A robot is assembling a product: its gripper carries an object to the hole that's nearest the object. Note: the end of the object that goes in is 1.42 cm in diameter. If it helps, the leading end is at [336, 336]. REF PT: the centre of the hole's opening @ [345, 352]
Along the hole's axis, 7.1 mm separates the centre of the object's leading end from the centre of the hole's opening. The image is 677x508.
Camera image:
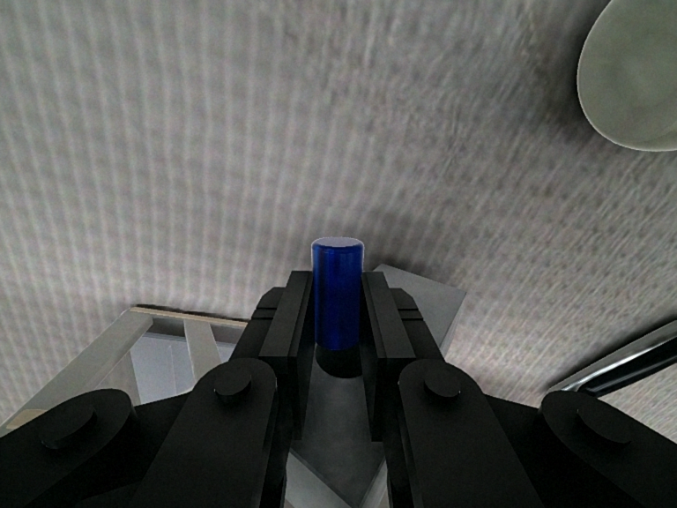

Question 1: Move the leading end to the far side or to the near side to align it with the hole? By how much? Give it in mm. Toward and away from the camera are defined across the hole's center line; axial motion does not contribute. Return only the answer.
0 mm
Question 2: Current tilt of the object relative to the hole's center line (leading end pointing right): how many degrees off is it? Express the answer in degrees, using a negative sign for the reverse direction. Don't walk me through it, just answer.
1
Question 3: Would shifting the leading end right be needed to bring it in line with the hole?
Yes
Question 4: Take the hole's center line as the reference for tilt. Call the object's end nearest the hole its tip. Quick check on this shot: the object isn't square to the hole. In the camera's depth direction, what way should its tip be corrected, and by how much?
Away from the camera, 11°
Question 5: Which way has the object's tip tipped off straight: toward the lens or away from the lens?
Toward the lens, by 11°.
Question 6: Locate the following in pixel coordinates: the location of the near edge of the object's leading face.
[335, 350]
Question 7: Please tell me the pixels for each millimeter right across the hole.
3.1
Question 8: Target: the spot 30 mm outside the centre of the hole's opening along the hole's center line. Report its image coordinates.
[349, 272]
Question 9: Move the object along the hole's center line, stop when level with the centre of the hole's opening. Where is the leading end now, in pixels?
[336, 353]
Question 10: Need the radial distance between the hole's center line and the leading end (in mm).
3 mm
